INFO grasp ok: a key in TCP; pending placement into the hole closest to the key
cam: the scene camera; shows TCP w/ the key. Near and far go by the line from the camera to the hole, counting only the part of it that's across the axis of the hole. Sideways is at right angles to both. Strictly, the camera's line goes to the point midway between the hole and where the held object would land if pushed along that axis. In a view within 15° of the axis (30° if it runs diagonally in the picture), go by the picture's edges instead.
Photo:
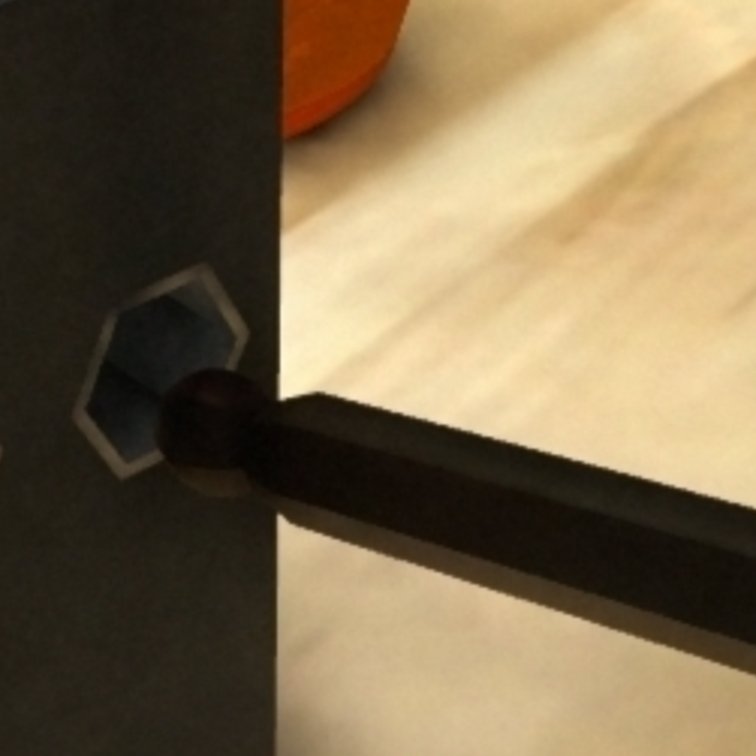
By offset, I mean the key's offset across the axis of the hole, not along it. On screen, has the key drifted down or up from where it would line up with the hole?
Down
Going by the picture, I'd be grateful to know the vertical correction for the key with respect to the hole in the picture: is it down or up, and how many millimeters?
Up, 2.5 mm
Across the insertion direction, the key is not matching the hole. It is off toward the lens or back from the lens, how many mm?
Back from the lens, 2.6 mm.
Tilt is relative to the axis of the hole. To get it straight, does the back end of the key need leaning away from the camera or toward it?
Toward the camera
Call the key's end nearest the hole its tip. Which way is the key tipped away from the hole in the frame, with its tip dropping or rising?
dropping
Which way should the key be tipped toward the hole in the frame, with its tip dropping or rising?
rising
